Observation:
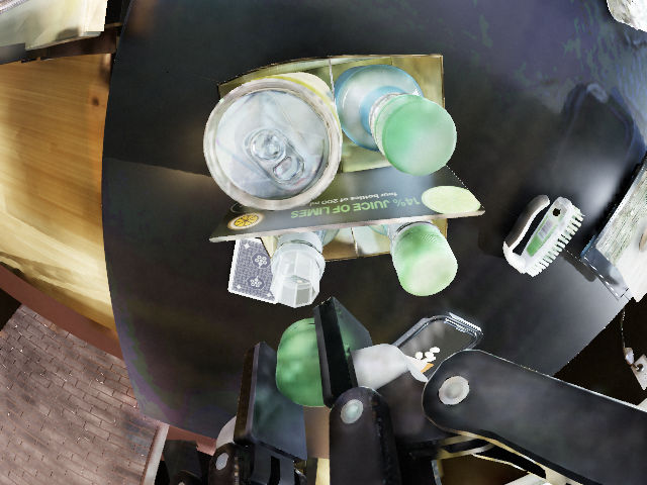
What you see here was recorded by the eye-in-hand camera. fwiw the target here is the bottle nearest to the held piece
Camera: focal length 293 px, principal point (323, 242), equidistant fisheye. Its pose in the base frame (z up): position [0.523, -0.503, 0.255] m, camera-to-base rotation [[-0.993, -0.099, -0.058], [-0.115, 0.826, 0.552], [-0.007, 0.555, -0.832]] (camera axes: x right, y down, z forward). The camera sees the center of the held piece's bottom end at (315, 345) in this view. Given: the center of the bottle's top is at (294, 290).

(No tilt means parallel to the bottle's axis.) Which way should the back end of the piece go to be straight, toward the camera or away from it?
Away from the camera, by 14°.

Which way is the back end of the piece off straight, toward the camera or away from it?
Toward the camera, by 14°.

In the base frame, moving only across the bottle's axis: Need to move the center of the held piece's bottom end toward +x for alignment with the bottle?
yes

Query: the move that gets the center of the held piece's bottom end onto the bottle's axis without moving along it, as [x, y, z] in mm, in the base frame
[9.7, 0.5, 0.0]

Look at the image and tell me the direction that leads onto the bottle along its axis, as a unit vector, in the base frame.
[0.00, 0.00, -1.00]

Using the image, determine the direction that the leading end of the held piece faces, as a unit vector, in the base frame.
[0.02, 0.24, -0.97]

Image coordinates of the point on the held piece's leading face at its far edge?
(313, 370)

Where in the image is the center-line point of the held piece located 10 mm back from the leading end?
(316, 365)

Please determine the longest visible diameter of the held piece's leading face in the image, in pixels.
71

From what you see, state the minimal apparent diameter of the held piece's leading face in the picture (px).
53

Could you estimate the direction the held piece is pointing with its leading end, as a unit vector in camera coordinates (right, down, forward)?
[-0.04, -0.34, 0.94]

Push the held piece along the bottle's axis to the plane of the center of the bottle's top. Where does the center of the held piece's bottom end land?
(317, 292)

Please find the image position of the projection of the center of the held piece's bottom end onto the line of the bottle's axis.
(288, 344)
